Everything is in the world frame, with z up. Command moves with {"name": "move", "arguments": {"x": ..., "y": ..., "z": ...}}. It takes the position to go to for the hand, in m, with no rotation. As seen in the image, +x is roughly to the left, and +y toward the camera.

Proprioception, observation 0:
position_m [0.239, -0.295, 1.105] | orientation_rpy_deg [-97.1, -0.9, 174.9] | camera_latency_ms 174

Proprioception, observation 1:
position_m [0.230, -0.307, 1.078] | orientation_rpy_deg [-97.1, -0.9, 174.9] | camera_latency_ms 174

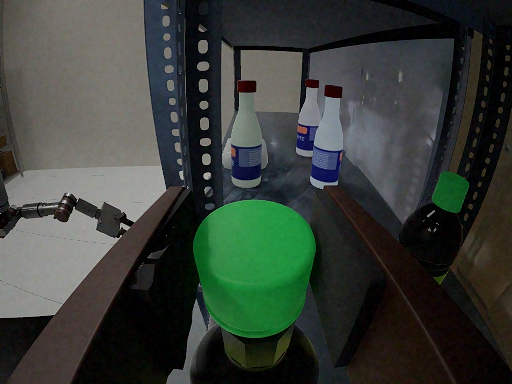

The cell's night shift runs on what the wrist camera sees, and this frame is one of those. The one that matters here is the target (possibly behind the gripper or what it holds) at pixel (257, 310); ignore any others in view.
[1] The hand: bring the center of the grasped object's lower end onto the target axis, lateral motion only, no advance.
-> {"name": "move", "arguments": {"x": 0.229, "y": -0.305, "z": 1.078}}
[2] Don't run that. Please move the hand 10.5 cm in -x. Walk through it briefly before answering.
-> Now at [0.230, -0.307, 1.078]
Move by [-0.105, 0.000, 0.000]
x: 0.230 - 0.105 = 0.125
y: -0.307 + 0.000 = -0.307
z: 1.078 + 0.000 = 1.078
Final answer: {"name": "move", "arguments": {"x": 0.125, "y": -0.307, "z": 1.078}}
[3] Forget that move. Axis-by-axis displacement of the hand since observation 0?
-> [-0.009, -0.012, -0.027]
